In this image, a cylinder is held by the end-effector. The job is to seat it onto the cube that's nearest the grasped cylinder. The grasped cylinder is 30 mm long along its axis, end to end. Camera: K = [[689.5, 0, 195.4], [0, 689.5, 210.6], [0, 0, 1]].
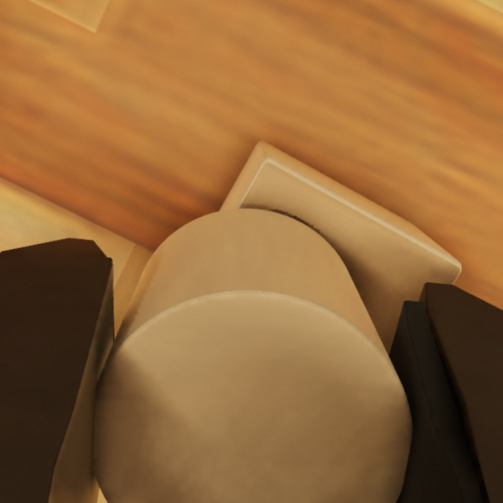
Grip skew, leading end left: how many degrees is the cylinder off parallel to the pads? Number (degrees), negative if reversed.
0.2
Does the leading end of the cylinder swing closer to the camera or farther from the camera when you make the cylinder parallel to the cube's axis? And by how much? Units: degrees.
3.4° farther
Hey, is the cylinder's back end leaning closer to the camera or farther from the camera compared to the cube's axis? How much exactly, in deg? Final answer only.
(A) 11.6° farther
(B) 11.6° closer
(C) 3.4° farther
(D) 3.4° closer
C
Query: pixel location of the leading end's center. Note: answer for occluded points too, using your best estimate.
[244, 315]
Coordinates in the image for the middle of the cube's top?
[309, 306]
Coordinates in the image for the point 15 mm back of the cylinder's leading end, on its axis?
[245, 368]
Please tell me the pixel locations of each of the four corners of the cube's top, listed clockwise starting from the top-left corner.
[265, 154], [468, 267], [350, 447], [157, 343]
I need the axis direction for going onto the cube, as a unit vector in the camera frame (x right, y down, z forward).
[0.06, -0.18, 0.98]
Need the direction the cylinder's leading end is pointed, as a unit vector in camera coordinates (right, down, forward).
[0.06, -0.24, 0.97]
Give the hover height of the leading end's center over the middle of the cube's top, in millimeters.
2.3
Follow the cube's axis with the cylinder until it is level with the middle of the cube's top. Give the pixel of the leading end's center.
[244, 309]
